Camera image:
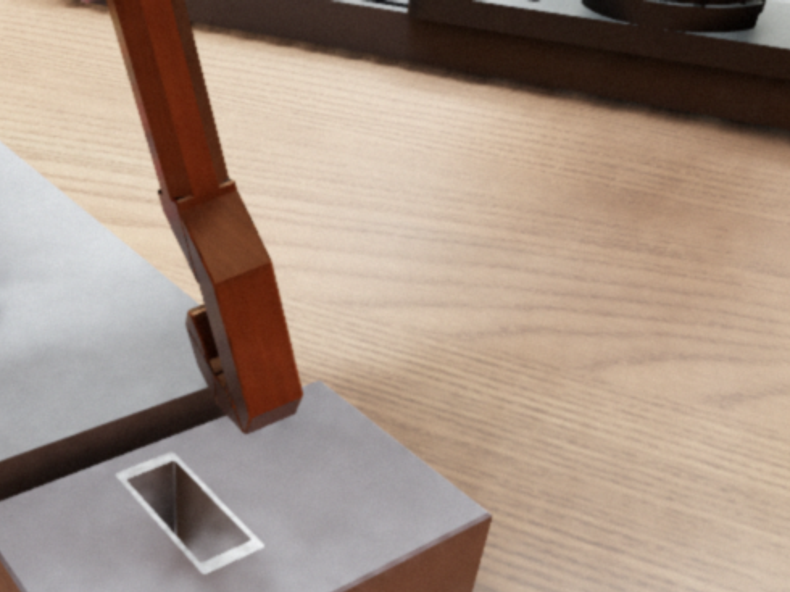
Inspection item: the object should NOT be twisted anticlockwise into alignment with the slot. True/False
False
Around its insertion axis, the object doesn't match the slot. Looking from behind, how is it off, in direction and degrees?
Clockwise by 11°
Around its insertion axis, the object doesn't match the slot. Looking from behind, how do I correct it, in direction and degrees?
Counter-clockwise by 11°
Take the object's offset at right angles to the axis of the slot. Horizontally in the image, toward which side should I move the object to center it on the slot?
The left.
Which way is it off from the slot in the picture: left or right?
Right
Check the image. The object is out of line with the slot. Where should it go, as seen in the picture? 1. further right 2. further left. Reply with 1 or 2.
2
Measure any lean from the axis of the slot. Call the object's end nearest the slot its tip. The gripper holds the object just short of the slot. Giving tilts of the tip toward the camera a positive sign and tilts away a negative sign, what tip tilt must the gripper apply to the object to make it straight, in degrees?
-7°
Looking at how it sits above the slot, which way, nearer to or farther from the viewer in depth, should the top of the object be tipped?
Toward the viewer
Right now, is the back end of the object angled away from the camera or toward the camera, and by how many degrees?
Away from the camera, 7 degrees
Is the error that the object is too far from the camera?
Yes
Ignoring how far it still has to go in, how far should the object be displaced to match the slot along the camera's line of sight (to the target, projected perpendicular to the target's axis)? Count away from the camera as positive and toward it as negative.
-1.4 mm
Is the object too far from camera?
Yes
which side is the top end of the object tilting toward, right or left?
left
